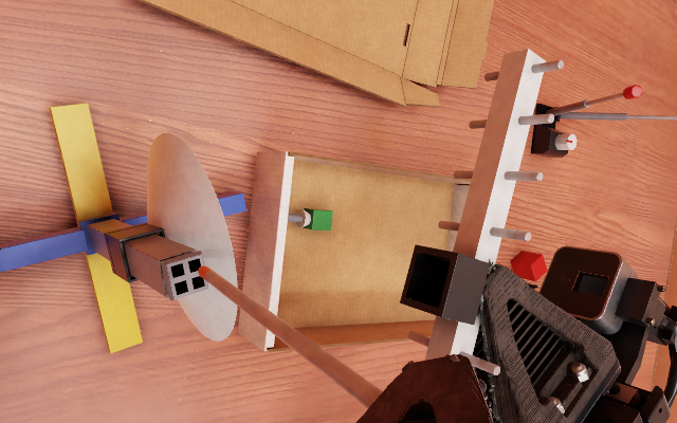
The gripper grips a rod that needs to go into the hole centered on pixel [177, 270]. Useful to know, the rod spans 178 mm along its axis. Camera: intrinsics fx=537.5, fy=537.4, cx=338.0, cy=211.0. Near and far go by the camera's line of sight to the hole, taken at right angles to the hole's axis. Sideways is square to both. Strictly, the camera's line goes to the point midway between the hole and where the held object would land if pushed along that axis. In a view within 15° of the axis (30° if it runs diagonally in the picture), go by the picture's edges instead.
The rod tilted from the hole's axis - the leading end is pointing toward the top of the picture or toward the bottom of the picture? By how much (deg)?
3 deg up

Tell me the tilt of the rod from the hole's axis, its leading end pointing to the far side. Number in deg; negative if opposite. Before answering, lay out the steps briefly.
If it were straight, the rod would be seen about 22° from end-on
It's seen about 21° from end-on
Its back end leans 22 - 21 = 1° to the near side, so its leading end points to the far side
Final answer: 1

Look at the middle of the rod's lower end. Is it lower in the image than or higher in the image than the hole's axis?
Higher

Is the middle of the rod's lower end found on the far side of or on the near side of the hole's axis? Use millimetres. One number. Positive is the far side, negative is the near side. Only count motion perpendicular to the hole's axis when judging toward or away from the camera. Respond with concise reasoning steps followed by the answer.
Leading end at (201, 269), hole at (177, 270)
Gap along the axis ≈ 17.0 mm
Pushed straight in, it lands at (189, 263)
Its miss has a component of 5.9 px to the far side
Scale that way ≈ 1.94 px/mm
Offset = 5.9 / 1.94 = 3.0 mm
Final answer: 3.0
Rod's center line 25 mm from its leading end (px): (218, 282)
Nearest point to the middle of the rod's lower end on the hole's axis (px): (189, 277)
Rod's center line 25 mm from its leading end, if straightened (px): (221, 279)
